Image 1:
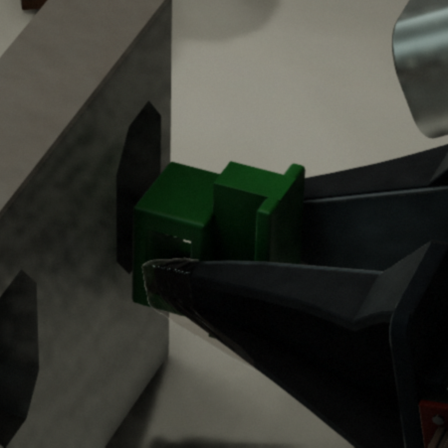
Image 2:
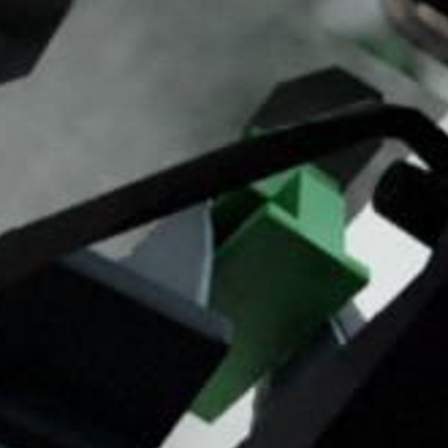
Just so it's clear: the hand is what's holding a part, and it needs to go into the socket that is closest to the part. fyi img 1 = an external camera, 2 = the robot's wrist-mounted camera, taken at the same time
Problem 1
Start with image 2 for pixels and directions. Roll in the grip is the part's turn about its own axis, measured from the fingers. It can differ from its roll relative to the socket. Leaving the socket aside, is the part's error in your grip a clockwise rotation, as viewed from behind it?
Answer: Yes

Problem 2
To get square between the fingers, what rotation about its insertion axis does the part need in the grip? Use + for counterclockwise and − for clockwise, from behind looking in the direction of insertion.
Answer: 7°

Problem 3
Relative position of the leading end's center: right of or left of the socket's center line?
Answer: left

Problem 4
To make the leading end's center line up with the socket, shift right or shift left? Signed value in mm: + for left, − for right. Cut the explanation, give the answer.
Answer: -7

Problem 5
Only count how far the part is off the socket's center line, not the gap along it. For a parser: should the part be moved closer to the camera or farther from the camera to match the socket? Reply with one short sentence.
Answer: It should be moved closer to the camera.

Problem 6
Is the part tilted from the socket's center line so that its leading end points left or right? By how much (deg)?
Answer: left, 2 degrees

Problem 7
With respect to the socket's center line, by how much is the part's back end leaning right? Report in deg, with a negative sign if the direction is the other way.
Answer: 2

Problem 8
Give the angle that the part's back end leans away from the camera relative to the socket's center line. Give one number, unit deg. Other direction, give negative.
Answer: -1
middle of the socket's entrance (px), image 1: [138, 188]
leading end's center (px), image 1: [149, 231]
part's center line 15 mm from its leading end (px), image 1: [209, 247]
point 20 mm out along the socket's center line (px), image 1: [217, 213]
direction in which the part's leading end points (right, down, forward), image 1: [-0.91, -0.24, 0.33]
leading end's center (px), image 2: [253, 197]
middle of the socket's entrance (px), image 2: [293, 160]
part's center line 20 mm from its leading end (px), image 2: [244, 269]
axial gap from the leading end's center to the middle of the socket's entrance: 4 mm
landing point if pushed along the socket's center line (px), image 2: [255, 183]
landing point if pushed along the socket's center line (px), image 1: [133, 226]
